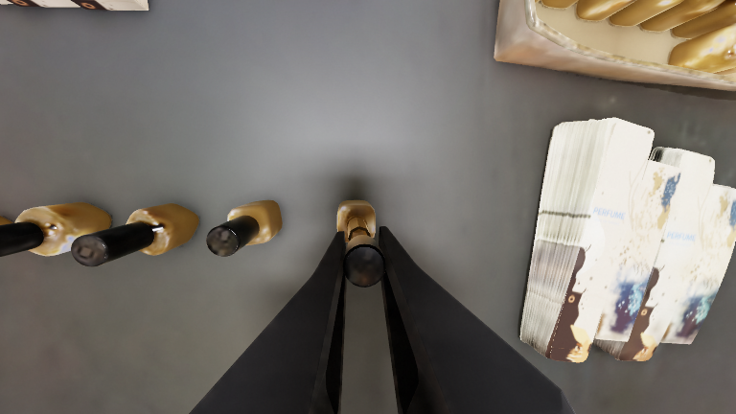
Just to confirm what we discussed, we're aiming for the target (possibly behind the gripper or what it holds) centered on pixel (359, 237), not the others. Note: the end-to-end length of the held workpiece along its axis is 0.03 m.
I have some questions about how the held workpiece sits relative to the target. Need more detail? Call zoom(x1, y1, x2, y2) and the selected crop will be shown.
zoom(300, 200, 400, 300)
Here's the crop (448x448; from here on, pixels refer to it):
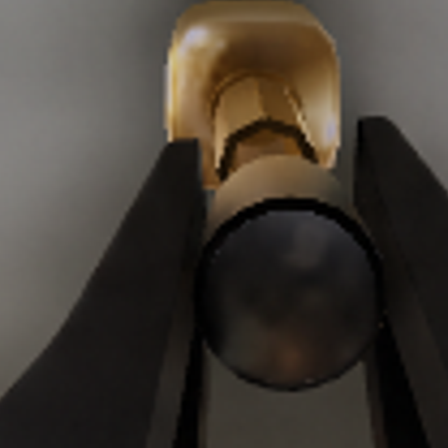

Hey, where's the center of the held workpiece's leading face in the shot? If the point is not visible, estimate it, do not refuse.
(281, 227)

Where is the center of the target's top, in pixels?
(267, 166)

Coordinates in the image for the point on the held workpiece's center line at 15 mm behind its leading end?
(285, 257)

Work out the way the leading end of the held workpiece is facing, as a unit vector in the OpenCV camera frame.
[-0.05, -0.01, 1.00]

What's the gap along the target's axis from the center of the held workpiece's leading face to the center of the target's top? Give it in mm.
11.2 mm

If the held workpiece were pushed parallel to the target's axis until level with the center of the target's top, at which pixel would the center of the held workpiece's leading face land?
(274, 196)

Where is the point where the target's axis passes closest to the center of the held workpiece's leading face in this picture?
(273, 195)

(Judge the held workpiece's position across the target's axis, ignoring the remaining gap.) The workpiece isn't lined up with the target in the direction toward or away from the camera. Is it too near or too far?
Too far

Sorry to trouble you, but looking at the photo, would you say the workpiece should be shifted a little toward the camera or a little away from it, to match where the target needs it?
toward

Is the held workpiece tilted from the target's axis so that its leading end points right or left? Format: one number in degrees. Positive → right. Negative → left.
0.9

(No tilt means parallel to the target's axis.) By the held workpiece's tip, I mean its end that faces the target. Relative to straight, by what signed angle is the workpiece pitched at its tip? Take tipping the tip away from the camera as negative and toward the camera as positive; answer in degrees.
-8.5°

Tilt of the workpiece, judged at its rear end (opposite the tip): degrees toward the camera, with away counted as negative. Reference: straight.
8.5°
